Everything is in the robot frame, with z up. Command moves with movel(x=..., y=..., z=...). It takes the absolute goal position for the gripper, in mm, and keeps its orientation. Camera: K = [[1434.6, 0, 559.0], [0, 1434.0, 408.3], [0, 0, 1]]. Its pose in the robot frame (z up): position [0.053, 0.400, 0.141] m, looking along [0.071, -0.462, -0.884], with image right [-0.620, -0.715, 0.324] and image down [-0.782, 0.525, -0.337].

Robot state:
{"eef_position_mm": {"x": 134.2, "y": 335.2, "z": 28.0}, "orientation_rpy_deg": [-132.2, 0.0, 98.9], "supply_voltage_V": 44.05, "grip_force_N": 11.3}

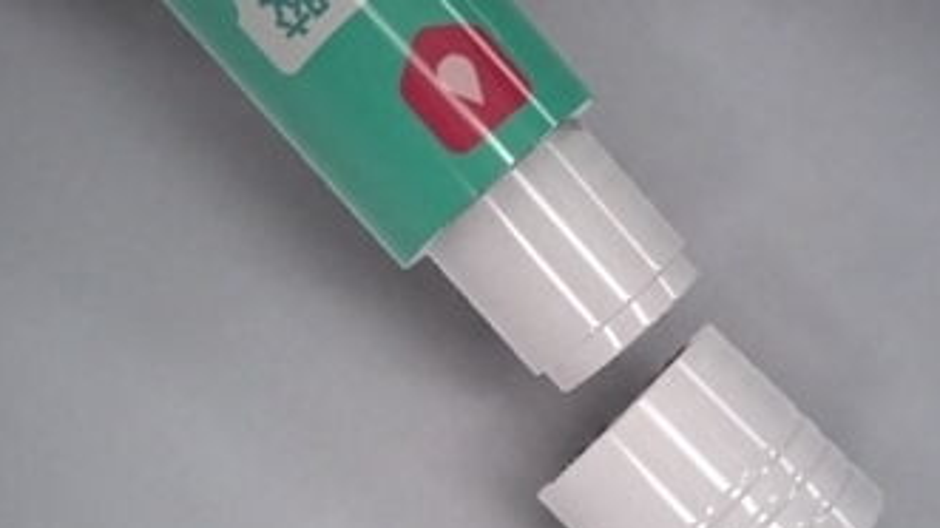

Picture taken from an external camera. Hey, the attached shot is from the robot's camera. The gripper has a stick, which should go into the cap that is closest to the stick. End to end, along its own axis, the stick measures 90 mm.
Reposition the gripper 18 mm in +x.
movel(x=152.2, y=335.2, z=28.0)
